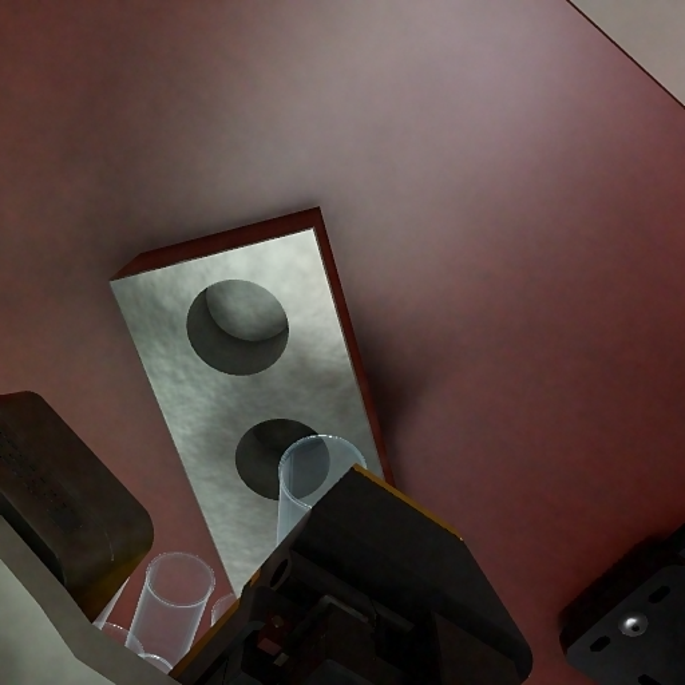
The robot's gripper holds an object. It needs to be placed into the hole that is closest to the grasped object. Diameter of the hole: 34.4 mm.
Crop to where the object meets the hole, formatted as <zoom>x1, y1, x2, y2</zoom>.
<zoom>130, 310, 450, 630</zoom>
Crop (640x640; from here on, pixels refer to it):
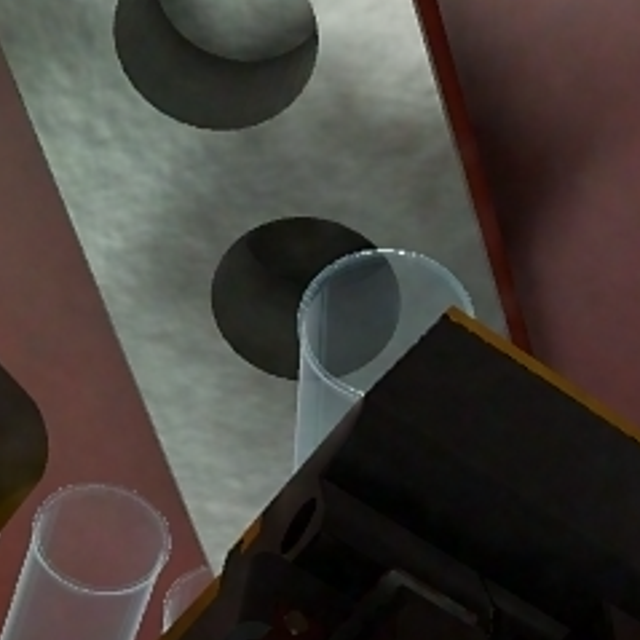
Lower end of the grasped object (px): [386, 324]
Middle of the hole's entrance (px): [305, 301]
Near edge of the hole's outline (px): [315, 217]
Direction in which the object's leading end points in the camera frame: [0.01, -0.37, 0.93]
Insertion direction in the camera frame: [0.01, -0.37, 0.93]
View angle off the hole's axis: 32°
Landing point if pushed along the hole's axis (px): [387, 316]
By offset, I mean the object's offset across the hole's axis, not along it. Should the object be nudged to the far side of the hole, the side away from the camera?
No
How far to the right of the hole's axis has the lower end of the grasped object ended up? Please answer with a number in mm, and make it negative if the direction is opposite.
15.0
